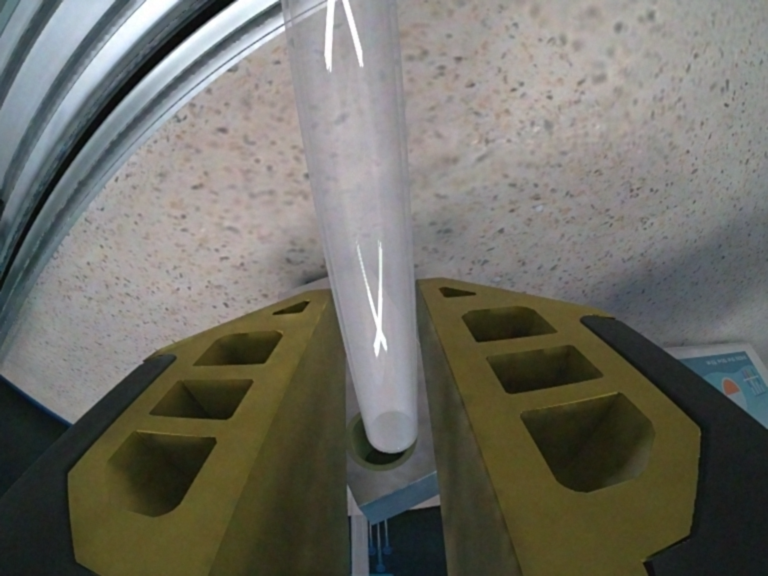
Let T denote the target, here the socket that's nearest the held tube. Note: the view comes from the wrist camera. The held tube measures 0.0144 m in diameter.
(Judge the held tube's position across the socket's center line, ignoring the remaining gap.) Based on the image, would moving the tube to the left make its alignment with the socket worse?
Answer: No
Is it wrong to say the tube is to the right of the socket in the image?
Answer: No
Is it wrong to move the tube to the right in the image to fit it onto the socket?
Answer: Yes
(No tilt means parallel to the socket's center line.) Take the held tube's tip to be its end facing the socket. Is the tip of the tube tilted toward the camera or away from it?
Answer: toward
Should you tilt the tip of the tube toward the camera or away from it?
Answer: away
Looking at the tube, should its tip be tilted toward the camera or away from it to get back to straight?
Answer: away
